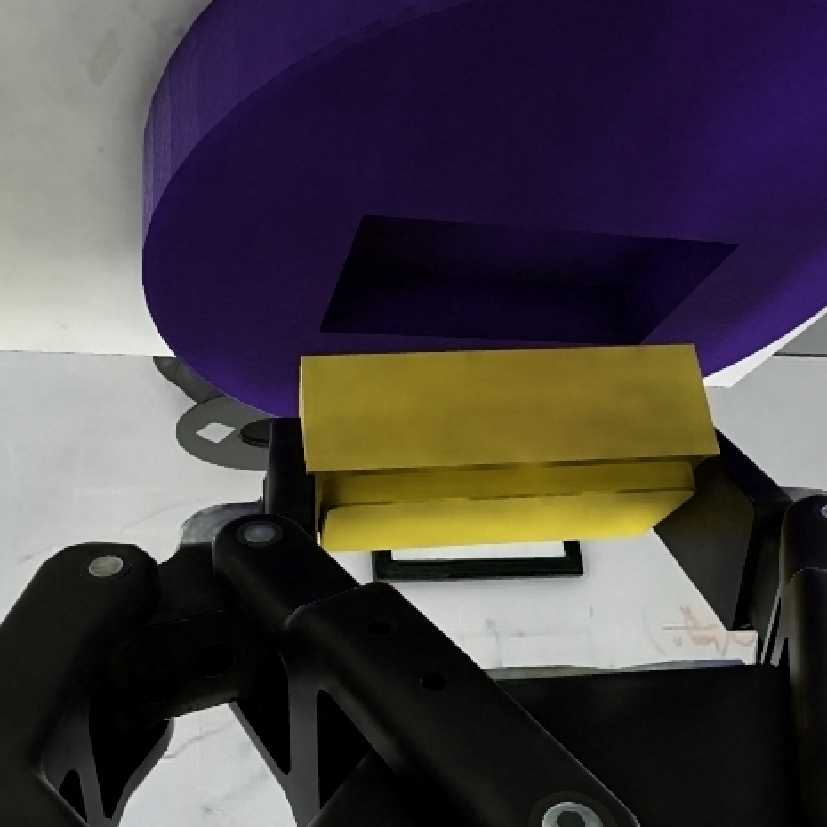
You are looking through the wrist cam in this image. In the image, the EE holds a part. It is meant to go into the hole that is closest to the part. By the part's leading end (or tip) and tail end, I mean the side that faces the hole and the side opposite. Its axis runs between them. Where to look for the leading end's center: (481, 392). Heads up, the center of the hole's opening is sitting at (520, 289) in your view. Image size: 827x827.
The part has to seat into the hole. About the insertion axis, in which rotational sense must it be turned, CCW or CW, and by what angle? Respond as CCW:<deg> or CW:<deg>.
CW:10
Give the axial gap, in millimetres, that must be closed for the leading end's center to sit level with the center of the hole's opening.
18 mm
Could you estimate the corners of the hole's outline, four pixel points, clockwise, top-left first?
(363, 214), (740, 244), (637, 345), (318, 331)
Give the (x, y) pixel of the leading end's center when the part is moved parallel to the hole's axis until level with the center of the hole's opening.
(467, 306)
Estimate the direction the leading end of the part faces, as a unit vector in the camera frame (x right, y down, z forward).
[-0.07, -0.92, 0.38]
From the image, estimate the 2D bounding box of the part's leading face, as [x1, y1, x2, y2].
[298, 343, 694, 434]
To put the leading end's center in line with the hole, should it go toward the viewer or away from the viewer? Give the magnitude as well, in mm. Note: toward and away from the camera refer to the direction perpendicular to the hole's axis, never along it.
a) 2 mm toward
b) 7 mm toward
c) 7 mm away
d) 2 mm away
a
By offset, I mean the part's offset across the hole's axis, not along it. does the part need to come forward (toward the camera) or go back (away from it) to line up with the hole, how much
forward, 2 mm
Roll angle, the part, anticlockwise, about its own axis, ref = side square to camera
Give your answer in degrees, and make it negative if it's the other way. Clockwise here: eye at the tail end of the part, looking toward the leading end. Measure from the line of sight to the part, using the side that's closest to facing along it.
-15
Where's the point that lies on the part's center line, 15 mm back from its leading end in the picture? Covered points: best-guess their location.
(492, 473)
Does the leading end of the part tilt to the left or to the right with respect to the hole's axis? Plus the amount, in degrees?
1 degree right
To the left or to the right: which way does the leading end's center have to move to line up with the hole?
right
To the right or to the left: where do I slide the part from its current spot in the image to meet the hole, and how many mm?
To the right, 10 mm
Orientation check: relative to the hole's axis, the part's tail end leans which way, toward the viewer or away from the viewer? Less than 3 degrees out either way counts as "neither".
neither
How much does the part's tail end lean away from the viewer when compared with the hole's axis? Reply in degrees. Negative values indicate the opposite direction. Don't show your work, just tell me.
1
